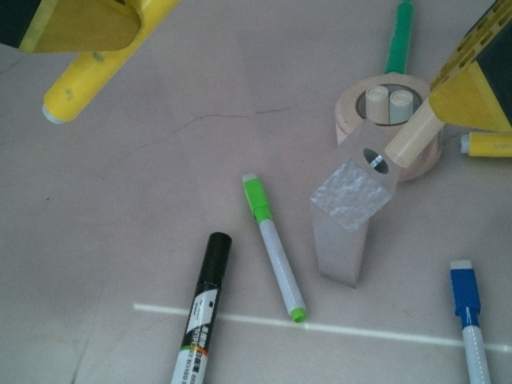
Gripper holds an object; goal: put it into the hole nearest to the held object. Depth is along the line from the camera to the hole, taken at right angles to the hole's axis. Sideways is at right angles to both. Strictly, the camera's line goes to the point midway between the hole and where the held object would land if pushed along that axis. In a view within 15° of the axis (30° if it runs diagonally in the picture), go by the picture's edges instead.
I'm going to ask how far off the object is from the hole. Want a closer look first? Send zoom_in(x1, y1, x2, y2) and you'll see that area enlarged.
zoom_in(340, 90, 460, 210)
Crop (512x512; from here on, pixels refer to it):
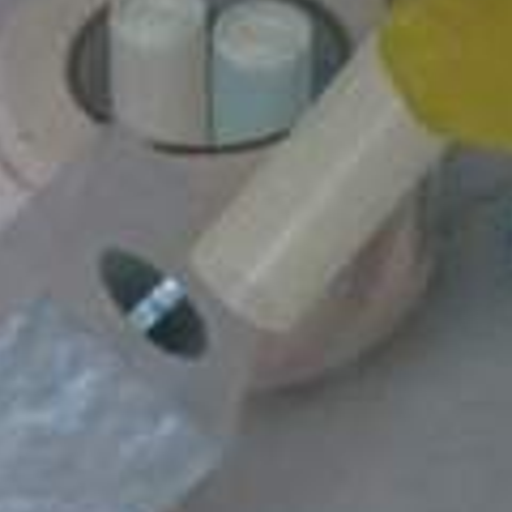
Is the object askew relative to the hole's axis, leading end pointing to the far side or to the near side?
near side
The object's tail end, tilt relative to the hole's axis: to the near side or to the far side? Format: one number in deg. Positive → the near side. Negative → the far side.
-5
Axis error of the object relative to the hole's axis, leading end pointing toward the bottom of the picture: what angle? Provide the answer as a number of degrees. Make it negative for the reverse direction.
7
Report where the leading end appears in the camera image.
x=240, y=291
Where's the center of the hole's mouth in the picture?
x=154, y=303
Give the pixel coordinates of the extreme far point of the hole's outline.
x=175, y=284
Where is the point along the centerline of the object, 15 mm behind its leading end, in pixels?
x=320, y=196
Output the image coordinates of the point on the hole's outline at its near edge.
x=131, y=324
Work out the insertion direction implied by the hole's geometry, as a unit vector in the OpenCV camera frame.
[-0.57, 0.61, 0.55]
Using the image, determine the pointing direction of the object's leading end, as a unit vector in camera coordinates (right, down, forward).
[-0.52, 0.72, 0.46]
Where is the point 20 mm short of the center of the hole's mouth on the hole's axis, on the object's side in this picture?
x=269, y=194
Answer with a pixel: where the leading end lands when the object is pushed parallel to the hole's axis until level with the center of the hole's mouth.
x=197, y=331
